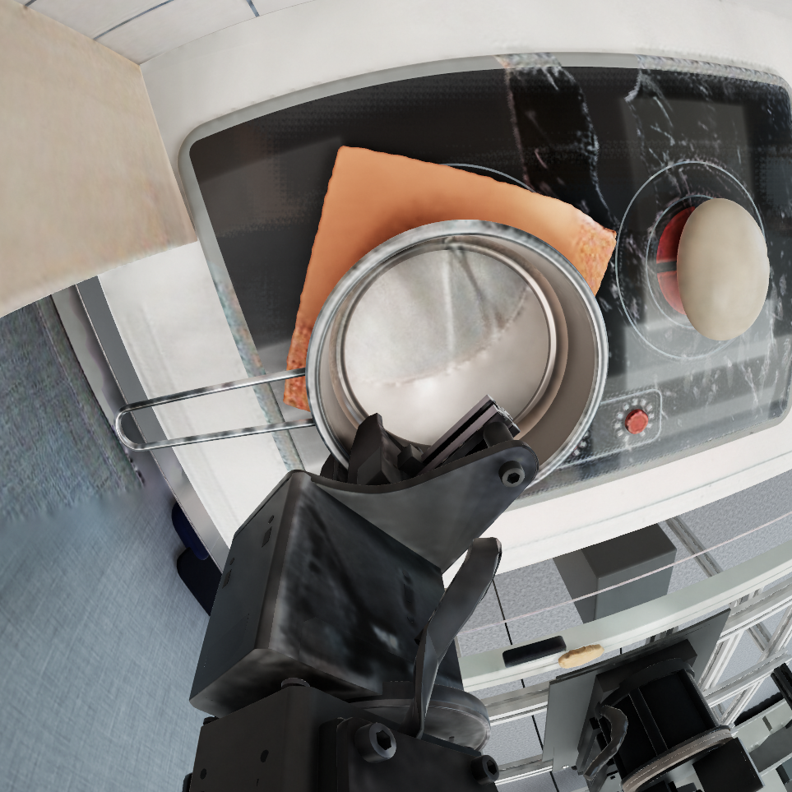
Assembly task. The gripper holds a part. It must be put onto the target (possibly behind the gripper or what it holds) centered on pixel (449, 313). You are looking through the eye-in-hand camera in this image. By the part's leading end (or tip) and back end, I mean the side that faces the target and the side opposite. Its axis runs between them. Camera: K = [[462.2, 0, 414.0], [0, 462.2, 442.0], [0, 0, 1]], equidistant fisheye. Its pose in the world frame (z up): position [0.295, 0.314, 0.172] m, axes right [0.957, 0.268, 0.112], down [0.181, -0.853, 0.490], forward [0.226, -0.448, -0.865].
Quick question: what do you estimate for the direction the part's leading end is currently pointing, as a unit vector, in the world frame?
[0.01, -0.01, -1.00]
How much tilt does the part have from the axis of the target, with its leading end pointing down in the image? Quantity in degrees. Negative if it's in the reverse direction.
1
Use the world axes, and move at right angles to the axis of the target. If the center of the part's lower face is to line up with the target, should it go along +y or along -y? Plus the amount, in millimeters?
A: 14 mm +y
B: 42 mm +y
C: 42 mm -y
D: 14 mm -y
A
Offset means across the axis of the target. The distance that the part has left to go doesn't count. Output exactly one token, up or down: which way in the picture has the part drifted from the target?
down
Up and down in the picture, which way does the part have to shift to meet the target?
Up
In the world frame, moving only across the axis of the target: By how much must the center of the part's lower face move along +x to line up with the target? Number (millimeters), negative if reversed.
-4
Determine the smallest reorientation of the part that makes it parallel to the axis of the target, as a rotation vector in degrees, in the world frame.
[1, 0, 0]
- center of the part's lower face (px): (450, 353)
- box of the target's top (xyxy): [278, 132, 620, 461]
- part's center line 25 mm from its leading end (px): (464, 377)
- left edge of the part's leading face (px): (334, 358)
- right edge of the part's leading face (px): (557, 352)
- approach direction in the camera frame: [-0.11, -0.49, 0.86]
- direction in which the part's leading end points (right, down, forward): [-0.11, -0.48, 0.87]
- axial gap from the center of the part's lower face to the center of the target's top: 2 mm
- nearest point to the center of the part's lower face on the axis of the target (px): (450, 315)
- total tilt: 1°
